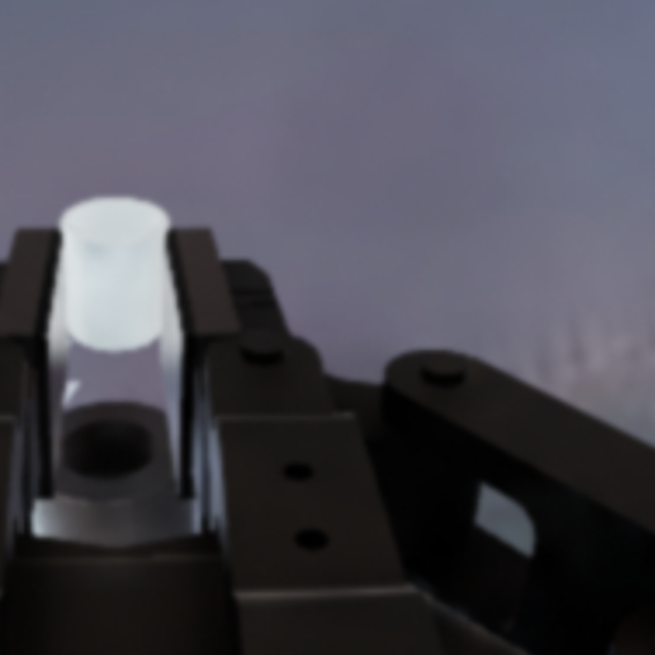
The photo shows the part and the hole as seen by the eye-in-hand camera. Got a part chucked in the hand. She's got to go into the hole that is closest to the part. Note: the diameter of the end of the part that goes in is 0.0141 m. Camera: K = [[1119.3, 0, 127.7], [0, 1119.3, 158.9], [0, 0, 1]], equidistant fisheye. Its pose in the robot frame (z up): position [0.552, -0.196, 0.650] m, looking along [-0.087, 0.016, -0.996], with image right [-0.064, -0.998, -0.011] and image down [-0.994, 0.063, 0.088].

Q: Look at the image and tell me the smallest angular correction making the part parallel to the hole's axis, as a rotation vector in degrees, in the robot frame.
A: [-1, -1, 3]

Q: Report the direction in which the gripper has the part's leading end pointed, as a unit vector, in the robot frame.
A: [-0.96, 0.06, -0.29]

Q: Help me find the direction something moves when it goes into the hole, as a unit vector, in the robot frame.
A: [-0.95, 0.00, -0.30]

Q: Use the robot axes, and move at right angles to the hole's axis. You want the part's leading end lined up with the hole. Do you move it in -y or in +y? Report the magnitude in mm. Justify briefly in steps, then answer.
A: Move right ≈ -2.7 mm, along [0.02, -1.00, -0.05]
Move away from the camera ≈ 3.7 mm, along [0.30, 0.05, -0.95]
y: -2.7 × -1.0 + 3.7 × 0.05 = 2.9 mm
So: +y, 2.9 mm

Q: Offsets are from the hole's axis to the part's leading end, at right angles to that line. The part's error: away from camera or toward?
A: Toward the camera.
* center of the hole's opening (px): (107, 448)
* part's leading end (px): (115, 328)
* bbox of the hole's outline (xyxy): [59, 419, 156, 479]
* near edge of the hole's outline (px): (110, 478)
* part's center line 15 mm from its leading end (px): (114, 234)
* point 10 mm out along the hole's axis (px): (102, 396)
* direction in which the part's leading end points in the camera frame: [0.00, 0.93, 0.37]
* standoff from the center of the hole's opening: 24.2 mm
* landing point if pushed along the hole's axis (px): (126, 461)
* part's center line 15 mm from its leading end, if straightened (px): (107, 235)
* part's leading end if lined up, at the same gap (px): (95, 317)
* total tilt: 4°
